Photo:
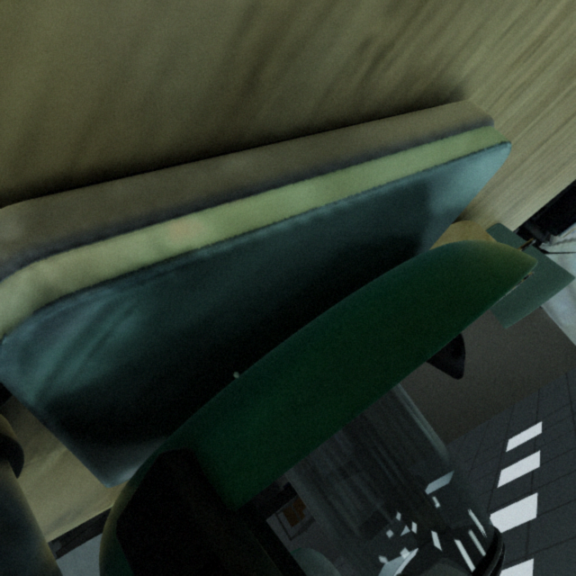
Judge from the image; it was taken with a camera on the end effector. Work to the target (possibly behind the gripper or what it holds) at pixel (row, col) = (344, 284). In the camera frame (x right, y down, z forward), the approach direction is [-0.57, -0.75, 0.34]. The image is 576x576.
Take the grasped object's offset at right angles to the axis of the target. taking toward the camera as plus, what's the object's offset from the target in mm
-25 mm

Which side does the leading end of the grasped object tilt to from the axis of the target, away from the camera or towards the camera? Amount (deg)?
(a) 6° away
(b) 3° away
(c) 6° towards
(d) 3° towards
d

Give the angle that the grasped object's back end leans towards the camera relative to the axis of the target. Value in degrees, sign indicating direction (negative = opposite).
-3

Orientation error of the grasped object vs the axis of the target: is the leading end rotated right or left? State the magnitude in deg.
left, 1°

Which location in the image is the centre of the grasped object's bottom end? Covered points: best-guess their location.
(299, 369)

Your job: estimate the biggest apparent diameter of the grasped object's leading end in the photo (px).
404 px

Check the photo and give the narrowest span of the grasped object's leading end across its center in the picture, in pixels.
51 px

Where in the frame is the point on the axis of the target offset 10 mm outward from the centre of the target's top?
(300, 366)

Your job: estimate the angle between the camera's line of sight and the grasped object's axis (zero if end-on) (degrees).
84°

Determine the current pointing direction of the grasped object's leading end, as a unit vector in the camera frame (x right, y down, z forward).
[-0.59, -0.75, 0.29]

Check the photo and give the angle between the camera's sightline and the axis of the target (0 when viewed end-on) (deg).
77°

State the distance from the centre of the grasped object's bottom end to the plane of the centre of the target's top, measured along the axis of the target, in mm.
7 mm

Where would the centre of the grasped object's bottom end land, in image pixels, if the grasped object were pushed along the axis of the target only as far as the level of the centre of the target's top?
(290, 356)

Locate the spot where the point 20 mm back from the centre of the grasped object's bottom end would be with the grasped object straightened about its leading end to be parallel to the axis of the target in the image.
(328, 409)
